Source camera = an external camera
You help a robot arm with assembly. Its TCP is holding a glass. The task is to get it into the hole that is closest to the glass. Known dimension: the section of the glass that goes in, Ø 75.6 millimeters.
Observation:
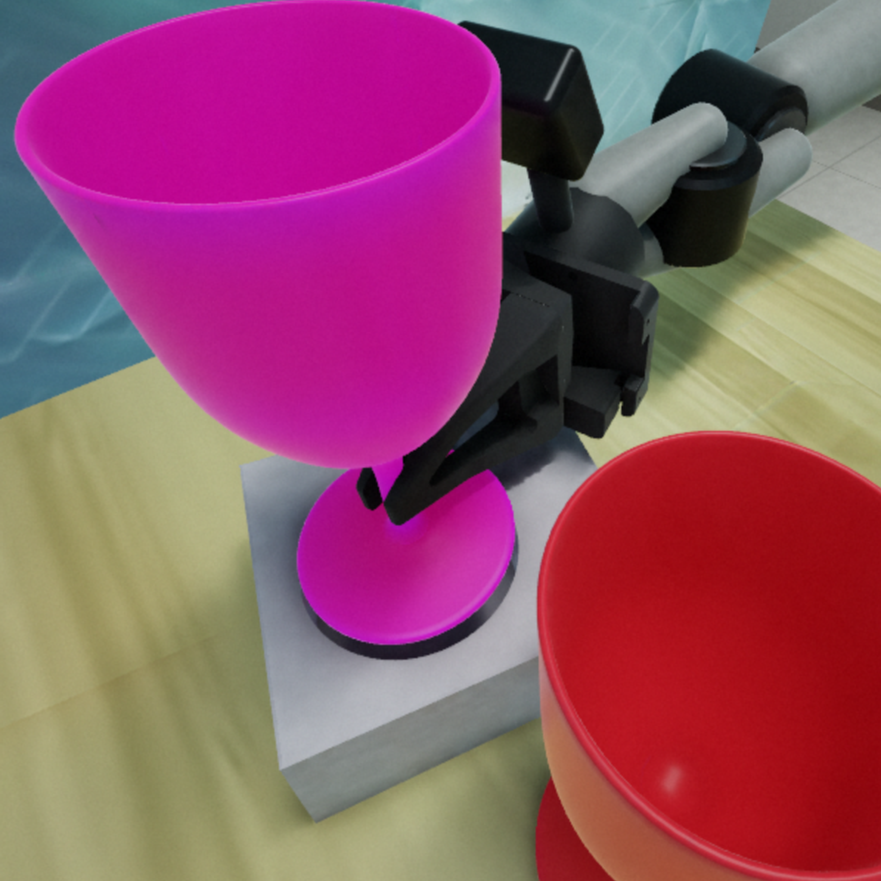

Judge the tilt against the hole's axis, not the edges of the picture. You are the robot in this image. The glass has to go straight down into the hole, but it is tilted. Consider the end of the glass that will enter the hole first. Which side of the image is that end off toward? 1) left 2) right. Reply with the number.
2
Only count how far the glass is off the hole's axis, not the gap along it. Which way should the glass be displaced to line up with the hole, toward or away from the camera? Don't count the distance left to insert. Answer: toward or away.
away
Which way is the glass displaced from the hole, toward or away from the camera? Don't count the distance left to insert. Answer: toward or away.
toward
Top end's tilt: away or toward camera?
toward
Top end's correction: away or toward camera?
away
